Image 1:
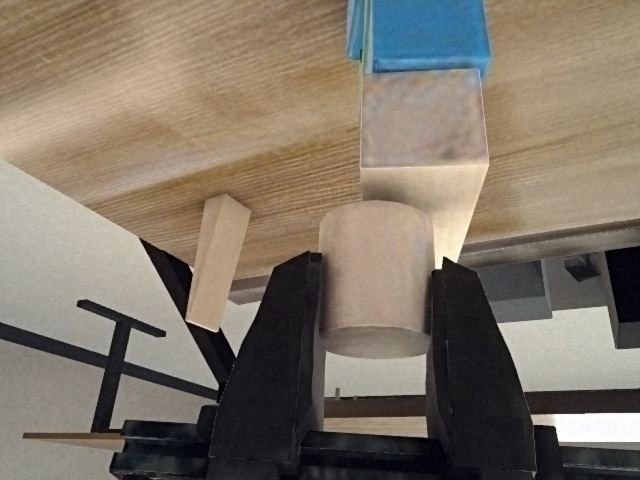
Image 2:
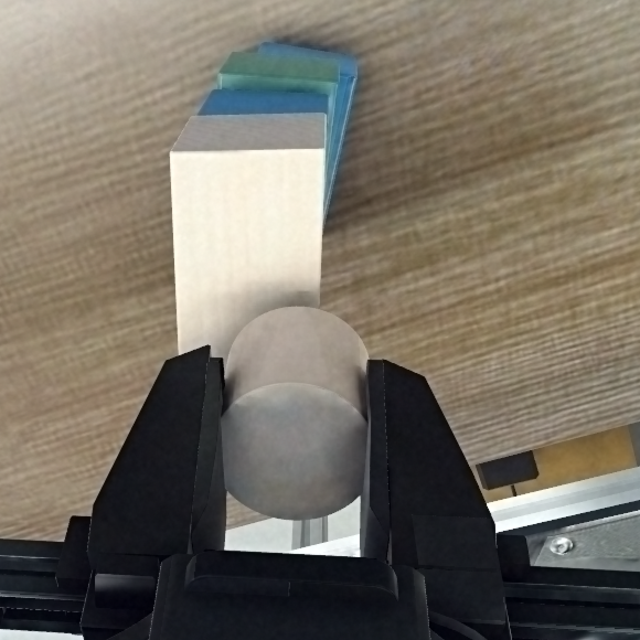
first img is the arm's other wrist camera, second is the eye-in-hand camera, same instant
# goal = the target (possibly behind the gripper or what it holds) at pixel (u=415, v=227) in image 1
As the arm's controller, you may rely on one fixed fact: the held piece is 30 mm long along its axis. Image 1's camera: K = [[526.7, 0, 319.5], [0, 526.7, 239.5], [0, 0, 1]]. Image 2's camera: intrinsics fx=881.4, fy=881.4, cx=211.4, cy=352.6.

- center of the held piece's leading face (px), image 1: (375, 228)
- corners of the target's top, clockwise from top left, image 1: (358, 166), (490, 165), (455, 270), (364, 269)
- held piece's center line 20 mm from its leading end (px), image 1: (375, 303)
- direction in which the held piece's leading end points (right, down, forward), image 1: [0.05, -0.90, 0.44]
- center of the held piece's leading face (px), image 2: (298, 369)
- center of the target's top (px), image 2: (246, 296)
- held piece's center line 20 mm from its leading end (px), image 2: (294, 423)
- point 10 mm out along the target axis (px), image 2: (242, 317)
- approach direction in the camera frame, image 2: [0.11, -0.47, 0.87]
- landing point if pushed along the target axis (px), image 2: (298, 353)
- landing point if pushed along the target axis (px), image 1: (376, 204)
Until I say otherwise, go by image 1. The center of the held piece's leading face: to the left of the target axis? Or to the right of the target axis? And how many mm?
10.4 mm left
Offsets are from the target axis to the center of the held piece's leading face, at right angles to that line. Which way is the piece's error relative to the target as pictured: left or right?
Left
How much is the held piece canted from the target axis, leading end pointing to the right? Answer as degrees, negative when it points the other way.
-0.3
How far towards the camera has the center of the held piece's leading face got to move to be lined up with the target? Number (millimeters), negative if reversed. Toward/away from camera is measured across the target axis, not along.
-13.1
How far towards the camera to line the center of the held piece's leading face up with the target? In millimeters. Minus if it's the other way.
-13.1
